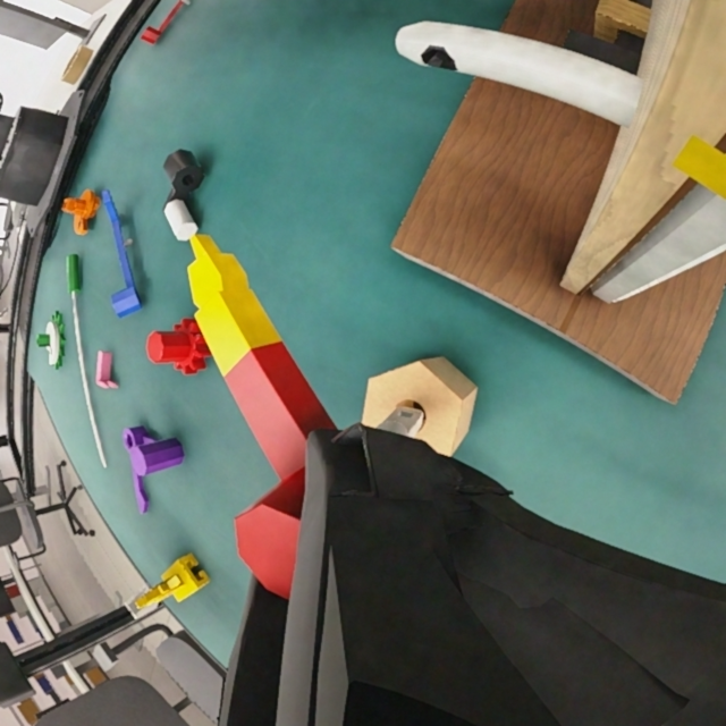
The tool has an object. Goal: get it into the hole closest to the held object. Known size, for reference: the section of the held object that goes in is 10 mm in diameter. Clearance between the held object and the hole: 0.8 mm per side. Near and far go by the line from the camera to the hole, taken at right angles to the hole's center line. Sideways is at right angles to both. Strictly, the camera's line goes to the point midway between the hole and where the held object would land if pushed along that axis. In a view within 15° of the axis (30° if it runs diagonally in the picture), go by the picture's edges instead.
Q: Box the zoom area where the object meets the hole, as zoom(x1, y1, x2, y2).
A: zoom(340, 360, 460, 480)
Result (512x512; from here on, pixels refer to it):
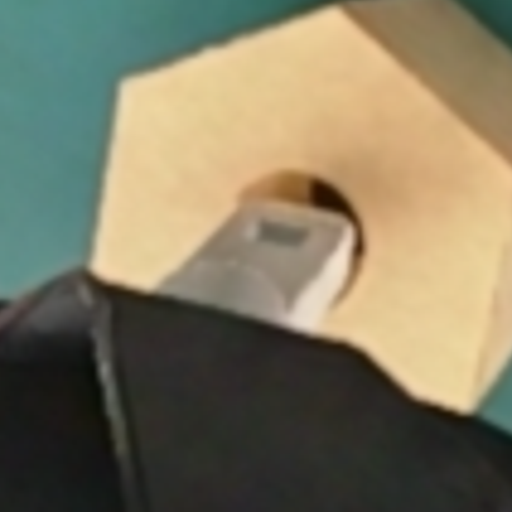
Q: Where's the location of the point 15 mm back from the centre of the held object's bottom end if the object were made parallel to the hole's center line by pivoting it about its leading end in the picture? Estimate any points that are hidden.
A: (241, 260)
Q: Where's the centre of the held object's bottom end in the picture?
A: (308, 221)
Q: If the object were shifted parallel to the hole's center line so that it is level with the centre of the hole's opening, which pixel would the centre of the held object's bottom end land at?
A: (313, 218)
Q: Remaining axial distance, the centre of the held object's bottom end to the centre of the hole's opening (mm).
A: 1.4 mm
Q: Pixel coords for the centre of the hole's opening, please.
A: (292, 244)
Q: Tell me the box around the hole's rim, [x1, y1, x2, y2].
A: [221, 169, 365, 318]
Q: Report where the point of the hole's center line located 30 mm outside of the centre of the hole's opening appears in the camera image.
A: (135, 338)
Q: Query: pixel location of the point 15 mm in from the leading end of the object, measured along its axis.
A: (252, 291)
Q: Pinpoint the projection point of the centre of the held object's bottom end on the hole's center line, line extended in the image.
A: (286, 247)
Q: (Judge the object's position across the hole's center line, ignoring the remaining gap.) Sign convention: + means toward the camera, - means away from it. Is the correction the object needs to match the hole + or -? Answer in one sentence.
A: The correction is -.
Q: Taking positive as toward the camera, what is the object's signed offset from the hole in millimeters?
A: +2.6 mm
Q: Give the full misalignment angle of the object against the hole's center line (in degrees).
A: 8 degrees
